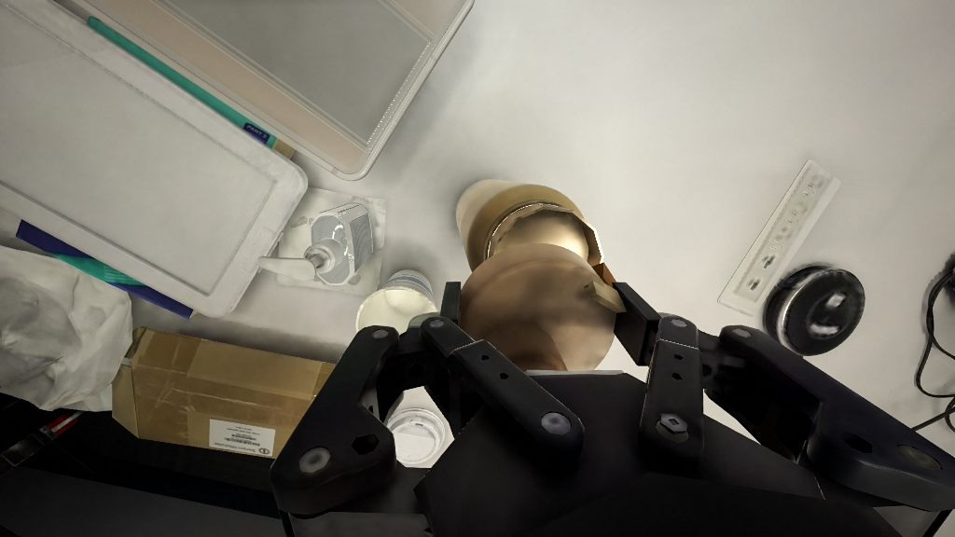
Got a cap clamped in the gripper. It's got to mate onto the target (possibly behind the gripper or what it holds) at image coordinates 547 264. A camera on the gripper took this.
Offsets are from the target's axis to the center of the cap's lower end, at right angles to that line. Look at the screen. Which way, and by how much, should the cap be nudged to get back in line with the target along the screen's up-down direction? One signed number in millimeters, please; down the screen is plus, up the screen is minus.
-17.6 mm
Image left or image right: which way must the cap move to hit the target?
Image right
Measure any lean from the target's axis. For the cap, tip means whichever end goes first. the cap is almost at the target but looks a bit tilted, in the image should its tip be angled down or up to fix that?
its tip should be angled down.
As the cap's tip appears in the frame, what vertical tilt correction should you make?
Tip tilted down
